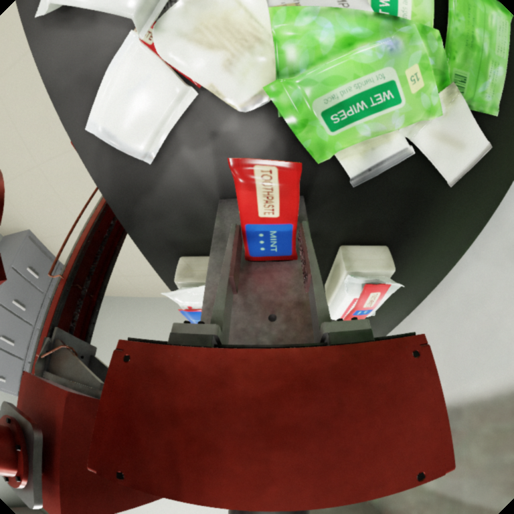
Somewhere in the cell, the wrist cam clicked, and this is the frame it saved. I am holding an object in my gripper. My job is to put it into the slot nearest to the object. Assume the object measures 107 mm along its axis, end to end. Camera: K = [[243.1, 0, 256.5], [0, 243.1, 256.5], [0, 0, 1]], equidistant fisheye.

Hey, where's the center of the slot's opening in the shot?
[271, 258]
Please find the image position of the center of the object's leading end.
[271, 260]
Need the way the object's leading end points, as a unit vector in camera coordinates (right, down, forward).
[0.09, 0.59, 0.80]
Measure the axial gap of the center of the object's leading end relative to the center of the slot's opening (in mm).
1.5
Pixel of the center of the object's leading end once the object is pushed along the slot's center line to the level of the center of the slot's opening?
[271, 261]
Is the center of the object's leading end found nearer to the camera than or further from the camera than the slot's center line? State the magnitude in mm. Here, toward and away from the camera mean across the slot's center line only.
2.4 mm nearer
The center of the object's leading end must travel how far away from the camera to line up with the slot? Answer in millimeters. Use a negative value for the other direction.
2.4
